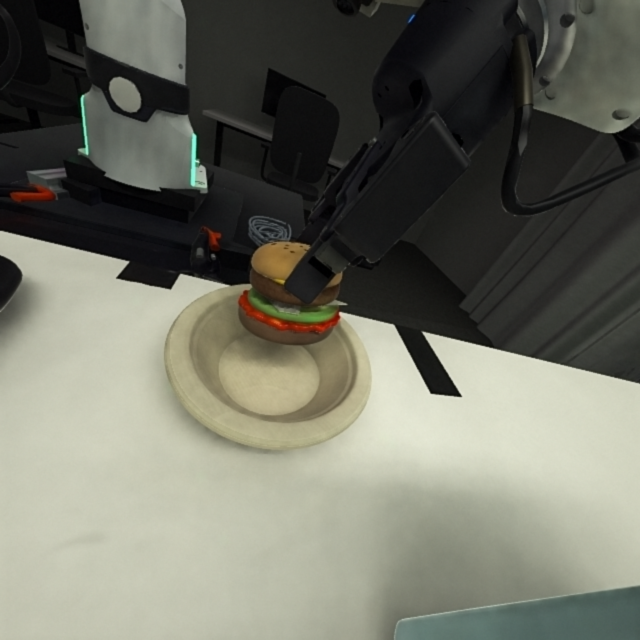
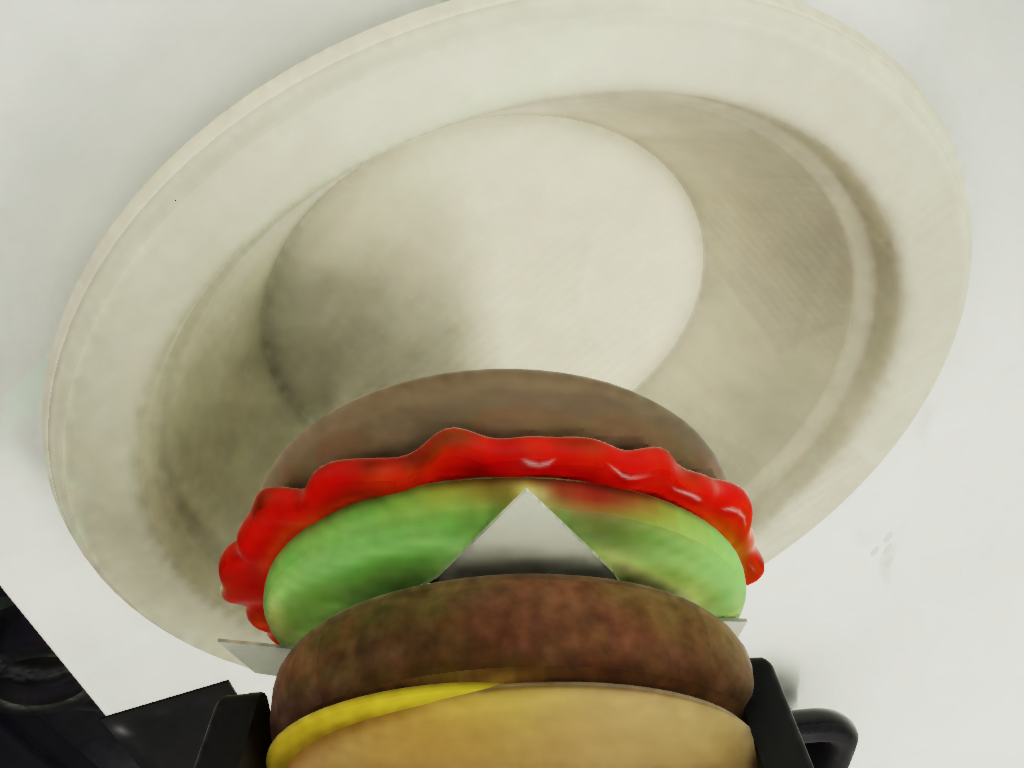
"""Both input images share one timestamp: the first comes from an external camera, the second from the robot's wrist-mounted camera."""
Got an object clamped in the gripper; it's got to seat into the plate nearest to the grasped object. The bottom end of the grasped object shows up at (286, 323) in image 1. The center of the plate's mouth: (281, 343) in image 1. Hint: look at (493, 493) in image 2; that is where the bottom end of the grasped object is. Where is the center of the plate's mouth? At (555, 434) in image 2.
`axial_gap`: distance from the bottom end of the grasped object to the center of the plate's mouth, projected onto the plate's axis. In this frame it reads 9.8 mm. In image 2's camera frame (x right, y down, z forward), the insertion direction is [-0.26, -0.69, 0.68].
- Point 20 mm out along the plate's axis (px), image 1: (288, 324)
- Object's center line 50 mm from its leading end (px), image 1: (296, 263)
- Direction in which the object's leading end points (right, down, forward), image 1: [-0.19, 0.89, 0.41]
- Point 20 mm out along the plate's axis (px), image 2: (591, 524)
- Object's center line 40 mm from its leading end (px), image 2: (501, 739)
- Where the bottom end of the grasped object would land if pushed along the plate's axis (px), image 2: (479, 450)
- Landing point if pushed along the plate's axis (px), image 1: (283, 332)

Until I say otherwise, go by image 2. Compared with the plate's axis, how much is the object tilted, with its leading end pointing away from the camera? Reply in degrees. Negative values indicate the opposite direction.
-4

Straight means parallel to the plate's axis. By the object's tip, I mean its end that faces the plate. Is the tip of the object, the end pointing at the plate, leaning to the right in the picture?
Yes

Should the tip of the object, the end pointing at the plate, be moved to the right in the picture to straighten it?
No

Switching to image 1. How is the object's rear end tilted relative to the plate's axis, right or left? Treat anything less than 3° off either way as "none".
Left

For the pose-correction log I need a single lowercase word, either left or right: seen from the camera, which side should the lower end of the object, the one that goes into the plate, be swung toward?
left
